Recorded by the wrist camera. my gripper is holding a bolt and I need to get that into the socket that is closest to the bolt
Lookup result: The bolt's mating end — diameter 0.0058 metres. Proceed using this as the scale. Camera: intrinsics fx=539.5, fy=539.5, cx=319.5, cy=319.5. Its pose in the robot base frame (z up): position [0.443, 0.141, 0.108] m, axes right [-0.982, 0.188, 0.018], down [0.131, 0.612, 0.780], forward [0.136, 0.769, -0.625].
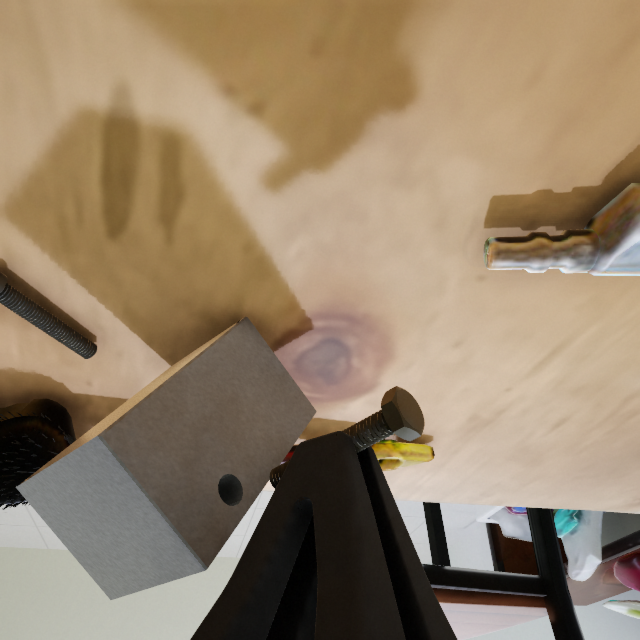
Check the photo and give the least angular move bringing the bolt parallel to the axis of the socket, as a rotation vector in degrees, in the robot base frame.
[-2, 4, -1]

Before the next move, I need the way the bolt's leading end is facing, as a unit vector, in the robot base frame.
[0.83, 0.55, 0.08]

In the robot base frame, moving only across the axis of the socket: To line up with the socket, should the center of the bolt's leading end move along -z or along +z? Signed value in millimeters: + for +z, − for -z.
0.5

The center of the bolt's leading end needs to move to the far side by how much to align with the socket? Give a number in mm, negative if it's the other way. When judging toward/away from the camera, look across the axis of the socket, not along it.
-4.5

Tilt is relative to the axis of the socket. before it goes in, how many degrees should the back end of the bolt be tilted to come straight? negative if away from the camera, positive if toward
+2°

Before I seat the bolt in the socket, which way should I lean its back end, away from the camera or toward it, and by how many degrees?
Toward the camera, by 2 degrees.

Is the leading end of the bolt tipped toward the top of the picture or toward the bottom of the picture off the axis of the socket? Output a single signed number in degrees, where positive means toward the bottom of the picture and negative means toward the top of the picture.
4
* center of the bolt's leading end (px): (277, 480)
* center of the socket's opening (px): (230, 489)
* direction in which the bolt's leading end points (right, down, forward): [-0.72, 0.50, 0.48]
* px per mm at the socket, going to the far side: 3.1
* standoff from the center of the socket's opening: 11.6 mm
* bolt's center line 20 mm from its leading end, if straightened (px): (338, 455)
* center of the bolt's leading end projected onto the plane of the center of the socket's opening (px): (245, 493)
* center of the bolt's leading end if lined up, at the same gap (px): (262, 476)
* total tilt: 5°
